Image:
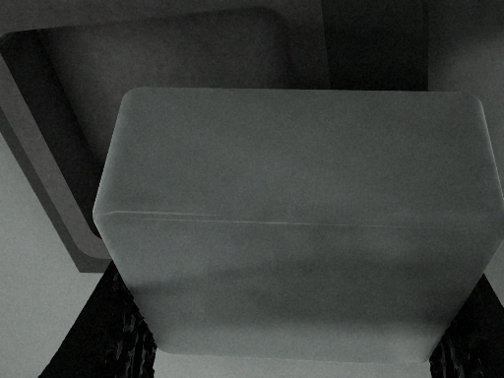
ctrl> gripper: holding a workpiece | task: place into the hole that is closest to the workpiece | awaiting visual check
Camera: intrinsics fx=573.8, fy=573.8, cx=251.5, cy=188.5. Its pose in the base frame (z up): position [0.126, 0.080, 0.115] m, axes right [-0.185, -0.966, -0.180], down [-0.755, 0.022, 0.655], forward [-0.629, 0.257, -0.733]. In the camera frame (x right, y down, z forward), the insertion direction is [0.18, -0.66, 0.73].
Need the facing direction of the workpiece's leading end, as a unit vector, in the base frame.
[0.24, 0.07, -0.97]
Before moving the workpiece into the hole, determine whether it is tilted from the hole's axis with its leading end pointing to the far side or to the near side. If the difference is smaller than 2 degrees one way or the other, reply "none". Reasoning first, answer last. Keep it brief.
Leading end at [295, 194]
20 mm back along its center line: [292, 284]
If it were straight, that would be at [280, 269]
The difference has a component of 13.7 px to the far side
At about 3.66 px/mm, that's 13.7 / 3.66 = 3.7 mm
Its back end leans asin(3.7 / 20) = 11° that way, so its leading end points to the near side
So: Near side
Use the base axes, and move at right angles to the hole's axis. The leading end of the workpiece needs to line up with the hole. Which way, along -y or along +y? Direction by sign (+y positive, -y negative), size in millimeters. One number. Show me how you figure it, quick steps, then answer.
Move right ≈ -28.2 mm, along [-0.44, -0.90, 0.00]
Move to the far side ≈ 7.4 mm, along [-0.90, 0.44, 0.00]
y: -28.2 × -0.9 + 7.4 × 0.44 = 28.6 mm
So: 28.6
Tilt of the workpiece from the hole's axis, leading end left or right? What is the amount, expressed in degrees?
10 degrees left
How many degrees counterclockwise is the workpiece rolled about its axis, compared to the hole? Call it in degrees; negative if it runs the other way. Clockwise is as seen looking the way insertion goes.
-10
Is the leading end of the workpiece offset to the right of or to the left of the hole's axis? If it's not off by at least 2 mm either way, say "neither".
Right
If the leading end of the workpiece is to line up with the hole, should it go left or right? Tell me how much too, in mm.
28.2 mm left
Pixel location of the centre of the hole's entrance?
[169, 147]
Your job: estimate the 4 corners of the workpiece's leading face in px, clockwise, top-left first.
[116, 85], [489, 91], [416, 268], [172, 259]
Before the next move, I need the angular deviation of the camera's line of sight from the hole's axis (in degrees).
42
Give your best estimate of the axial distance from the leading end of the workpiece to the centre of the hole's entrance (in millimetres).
9.9
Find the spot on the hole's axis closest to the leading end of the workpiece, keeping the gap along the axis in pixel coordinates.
[156, 175]
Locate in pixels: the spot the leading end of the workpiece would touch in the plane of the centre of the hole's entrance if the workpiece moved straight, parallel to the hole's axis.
[300, 163]
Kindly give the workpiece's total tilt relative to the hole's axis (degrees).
15
